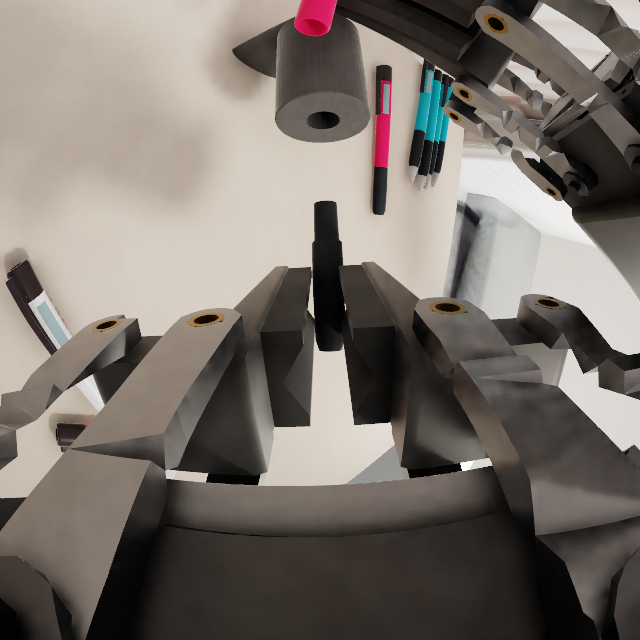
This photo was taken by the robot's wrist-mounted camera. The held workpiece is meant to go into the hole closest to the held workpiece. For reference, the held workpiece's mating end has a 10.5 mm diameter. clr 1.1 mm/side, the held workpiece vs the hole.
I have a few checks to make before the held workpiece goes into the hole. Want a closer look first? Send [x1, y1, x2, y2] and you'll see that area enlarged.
[190, 30, 460, 300]
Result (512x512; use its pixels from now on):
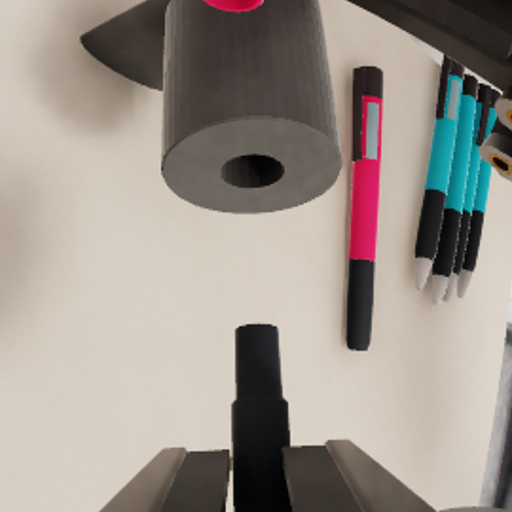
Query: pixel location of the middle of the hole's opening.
(252, 171)
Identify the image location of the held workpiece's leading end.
(256, 329)
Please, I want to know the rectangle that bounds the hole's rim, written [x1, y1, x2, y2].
[220, 154, 284, 188]
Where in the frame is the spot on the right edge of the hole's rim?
(284, 170)
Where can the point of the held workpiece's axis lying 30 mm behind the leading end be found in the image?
(263, 492)
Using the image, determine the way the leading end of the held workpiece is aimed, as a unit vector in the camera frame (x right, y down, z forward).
[-0.04, -1.00, -0.05]
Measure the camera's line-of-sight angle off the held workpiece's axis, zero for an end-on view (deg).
73 deg
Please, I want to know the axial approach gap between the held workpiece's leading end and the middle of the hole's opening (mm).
34.6 mm
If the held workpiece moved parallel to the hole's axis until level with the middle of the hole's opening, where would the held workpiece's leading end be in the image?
(249, 173)
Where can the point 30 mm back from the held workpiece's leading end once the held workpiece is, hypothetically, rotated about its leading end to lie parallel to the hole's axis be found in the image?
(263, 491)
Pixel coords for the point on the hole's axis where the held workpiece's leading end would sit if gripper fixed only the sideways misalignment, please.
(259, 328)
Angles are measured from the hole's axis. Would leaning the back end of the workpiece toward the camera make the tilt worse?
No
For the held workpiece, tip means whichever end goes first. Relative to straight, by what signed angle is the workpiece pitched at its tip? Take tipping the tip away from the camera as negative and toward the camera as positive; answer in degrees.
+2°
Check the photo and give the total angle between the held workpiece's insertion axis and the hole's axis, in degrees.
2 deg
